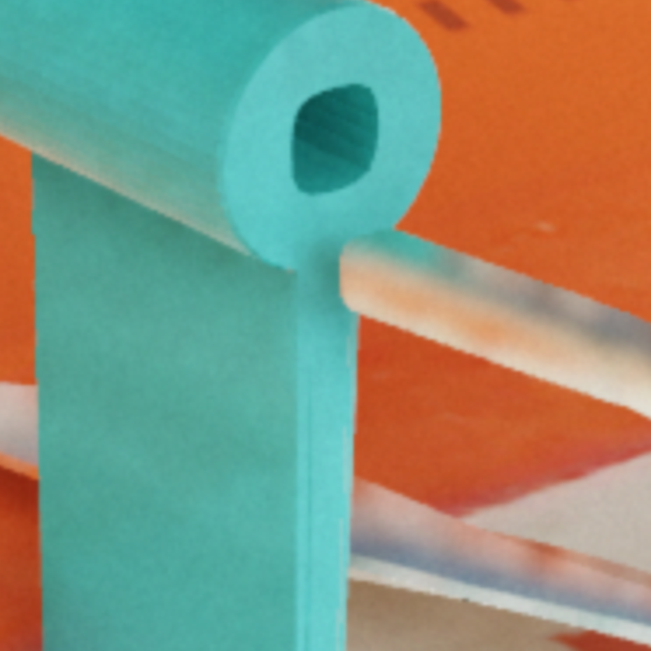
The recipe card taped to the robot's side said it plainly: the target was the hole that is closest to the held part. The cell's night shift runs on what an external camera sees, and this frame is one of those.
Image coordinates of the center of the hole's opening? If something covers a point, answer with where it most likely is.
(334, 139)
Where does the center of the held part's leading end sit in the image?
(365, 266)
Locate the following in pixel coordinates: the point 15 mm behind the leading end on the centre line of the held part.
(512, 319)
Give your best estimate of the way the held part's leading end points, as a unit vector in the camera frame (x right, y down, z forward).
[-0.68, -0.22, 0.70]
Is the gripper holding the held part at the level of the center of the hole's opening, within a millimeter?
no
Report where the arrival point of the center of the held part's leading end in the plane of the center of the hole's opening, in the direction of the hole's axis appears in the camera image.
(313, 242)
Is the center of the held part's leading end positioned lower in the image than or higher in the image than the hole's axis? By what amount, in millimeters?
6.7 mm lower
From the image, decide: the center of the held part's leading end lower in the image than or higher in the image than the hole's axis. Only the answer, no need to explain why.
lower
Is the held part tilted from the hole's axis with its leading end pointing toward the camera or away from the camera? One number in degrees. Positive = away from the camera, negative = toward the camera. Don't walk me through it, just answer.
3
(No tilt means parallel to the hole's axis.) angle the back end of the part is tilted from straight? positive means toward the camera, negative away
+3°
